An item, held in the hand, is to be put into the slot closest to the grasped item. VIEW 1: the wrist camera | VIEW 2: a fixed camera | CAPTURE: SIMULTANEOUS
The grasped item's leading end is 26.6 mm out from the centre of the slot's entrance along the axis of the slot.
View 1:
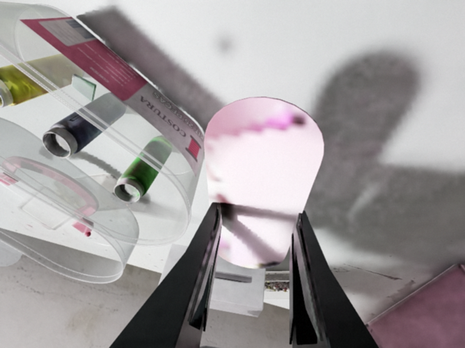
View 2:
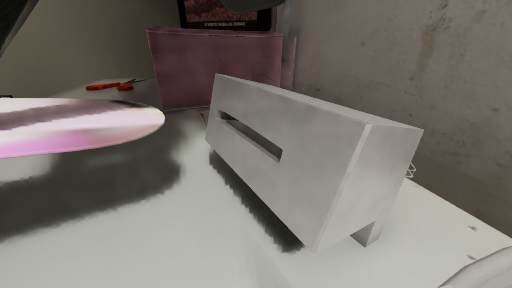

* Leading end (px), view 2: (163, 114)
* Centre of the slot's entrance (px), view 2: (241, 129)
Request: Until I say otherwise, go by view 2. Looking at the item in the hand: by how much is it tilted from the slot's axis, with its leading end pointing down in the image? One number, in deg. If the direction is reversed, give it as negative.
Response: -6.7
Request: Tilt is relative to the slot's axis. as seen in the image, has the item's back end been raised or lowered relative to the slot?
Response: it's been lowered.
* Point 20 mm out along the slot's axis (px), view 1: (220, 267)
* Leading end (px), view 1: (246, 266)
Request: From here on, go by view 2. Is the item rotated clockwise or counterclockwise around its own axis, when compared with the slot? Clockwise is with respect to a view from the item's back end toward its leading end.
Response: Clockwise
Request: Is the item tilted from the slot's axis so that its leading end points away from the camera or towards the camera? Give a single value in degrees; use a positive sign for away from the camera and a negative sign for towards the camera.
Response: -0.8
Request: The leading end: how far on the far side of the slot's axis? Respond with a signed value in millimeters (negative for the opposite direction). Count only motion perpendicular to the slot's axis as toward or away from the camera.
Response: 19
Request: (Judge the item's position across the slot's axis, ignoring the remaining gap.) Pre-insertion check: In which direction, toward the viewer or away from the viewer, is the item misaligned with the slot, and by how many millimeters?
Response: Away from the viewer, 19 mm
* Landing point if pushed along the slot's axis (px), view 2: (222, 118)
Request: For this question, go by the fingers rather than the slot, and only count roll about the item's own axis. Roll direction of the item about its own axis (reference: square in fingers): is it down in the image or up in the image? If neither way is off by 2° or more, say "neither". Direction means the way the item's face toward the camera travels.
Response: Down
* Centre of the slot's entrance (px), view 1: (220, 275)
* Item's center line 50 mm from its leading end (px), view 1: (251, 228)
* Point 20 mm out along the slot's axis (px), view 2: (194, 127)
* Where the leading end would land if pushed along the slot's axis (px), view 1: (243, 277)
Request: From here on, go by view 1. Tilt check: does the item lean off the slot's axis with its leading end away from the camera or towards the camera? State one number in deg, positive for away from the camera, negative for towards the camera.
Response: -6.7
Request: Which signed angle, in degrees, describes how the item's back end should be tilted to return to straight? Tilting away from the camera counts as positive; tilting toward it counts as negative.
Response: -6.7°
